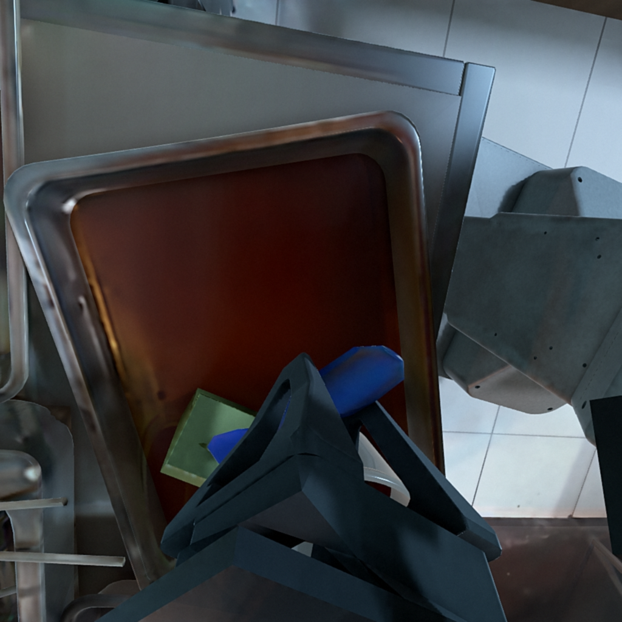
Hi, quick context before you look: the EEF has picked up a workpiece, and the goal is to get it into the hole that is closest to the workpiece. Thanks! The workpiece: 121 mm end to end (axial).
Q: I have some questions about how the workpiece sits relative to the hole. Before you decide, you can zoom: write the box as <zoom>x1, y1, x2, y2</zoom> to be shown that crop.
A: <zoom>100, 230, 370, 500</zoom>
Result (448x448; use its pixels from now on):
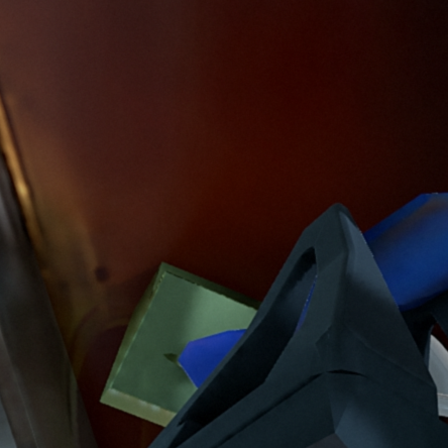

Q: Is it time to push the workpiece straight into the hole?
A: No. Tilt the workpiece's rear end 19° left and 12° down in the image, pivoting on its leading end. Move the workpiece 6.4 mm right and 8.2 mm up in the image. Then slide it straight in.
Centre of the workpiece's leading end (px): (203, 385)
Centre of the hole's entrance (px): (208, 371)
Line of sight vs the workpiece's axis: 35°
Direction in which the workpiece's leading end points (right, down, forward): [-0.65, 0.53, 0.55]

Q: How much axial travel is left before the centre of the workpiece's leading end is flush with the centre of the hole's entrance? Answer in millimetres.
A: Unclear from nearly end-on: probably 13 to 40 mm. A side view would help.
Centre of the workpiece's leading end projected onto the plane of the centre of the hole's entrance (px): (188, 394)
